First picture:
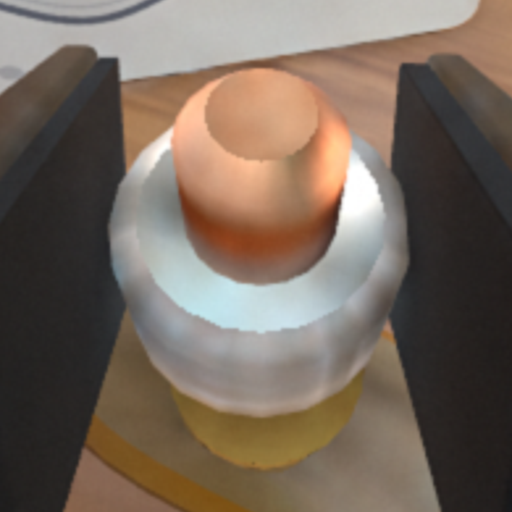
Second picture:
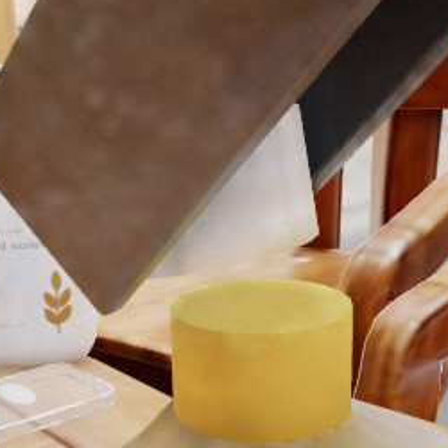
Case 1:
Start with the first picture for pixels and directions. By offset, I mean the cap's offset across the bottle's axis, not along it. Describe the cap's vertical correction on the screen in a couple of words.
Move it down
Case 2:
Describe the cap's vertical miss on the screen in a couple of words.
Too far up
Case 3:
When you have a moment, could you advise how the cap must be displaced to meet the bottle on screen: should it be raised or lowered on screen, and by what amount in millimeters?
Lowered, 7.6 mm
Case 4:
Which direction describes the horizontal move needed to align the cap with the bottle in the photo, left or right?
Right
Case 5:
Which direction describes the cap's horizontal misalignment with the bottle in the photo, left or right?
Left
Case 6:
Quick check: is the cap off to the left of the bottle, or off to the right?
It's off to the left.
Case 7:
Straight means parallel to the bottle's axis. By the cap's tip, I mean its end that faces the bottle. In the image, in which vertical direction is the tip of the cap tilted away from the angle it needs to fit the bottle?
Down
